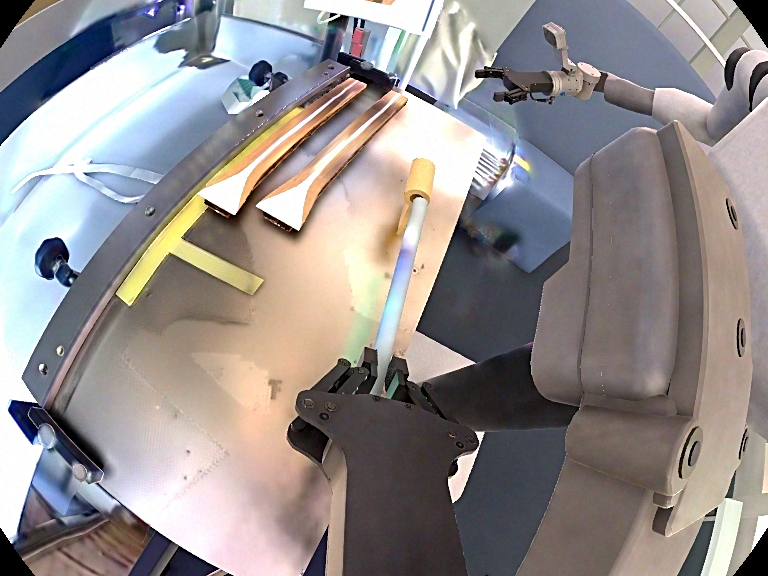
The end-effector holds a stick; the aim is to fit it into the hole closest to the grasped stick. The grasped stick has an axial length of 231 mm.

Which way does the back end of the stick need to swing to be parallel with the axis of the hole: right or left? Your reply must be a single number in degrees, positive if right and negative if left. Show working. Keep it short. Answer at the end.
Leading end at (420, 202)
50 mm back along its center line: (409, 247)
If it were straight, that would be at (411, 247)
The difference has a component of 2.0 px left
At about 1.29 px/mm, that's 2.0 / 1.29 = 1.6 mm
Its back end leans asin(1.6 / 50) = 2° that way, so its leading end points right
Final answer: 2
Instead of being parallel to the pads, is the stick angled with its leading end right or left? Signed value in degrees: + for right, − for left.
1
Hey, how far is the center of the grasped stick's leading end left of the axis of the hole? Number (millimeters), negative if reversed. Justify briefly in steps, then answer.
Leading end at (420, 202), hole at (416, 199)
Gap along the axis ≈ 11.9 mm
Pushed straight in, it lands at (422, 193)
Its miss has a component of 4.3 px right
Scale that way ≈ 1.1 px/mm
Offset = 4.3 / 1.1 = 3.9 mm
Final answer: -3.9
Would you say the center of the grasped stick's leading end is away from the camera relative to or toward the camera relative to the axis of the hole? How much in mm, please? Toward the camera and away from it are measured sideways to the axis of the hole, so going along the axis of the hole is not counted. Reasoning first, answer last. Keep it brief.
Leading end at (420, 202), hole at (416, 199)
Gap along the axis ≈ 11.9 mm
Pushed straight in, it lands at (422, 193)
Its miss has a component of 7.0 px toward the camera
Scale that way ≈ 0.77 px/mm
Offset = 7.0 / 0.77 = 9.1 mm
Final answer: 9.1 mm toward
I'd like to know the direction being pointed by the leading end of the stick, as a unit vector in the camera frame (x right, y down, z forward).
[0.24, -0.86, 0.45]
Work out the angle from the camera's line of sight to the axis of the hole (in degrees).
45
